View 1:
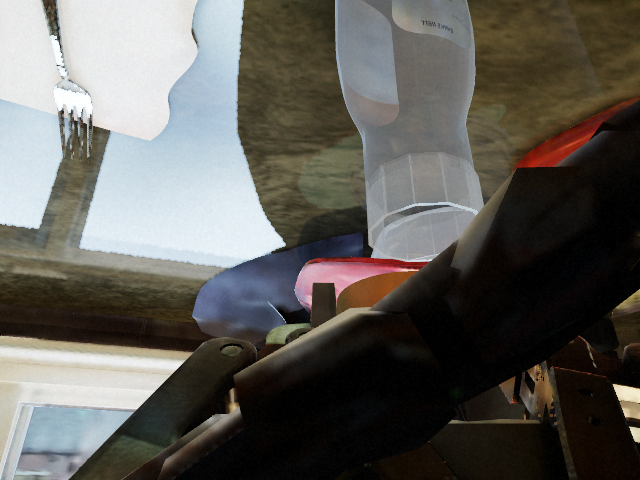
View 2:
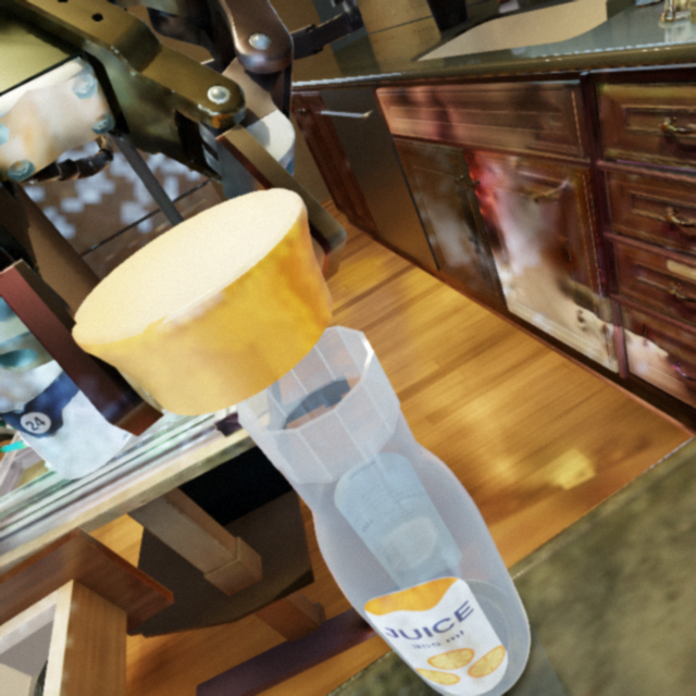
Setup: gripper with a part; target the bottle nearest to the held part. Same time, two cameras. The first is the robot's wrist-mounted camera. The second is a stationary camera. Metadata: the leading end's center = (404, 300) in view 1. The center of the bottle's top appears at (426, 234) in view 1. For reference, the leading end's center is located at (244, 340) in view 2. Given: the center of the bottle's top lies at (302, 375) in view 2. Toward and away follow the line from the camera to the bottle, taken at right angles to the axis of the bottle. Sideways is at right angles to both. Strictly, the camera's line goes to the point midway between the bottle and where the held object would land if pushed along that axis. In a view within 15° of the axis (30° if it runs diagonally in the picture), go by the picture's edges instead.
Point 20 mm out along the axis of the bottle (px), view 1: (432, 287)
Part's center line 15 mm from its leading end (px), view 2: (207, 288)
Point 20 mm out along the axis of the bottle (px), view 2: (265, 318)
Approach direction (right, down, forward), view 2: [0.41, 0.73, 0.55]
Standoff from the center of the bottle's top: 22.1 mm
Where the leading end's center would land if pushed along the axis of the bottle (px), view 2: (289, 404)
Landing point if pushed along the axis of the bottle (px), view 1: (399, 243)
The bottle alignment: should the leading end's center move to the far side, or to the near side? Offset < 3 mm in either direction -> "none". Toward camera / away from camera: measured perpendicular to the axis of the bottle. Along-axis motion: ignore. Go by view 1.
Near side
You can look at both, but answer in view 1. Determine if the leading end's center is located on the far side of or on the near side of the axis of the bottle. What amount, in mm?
4.3 mm to the far side
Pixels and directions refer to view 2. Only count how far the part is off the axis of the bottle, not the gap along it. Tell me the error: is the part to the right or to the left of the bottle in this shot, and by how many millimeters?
To the left, 7.0 millimeters
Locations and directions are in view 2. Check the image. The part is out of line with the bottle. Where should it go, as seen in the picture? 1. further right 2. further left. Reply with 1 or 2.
1
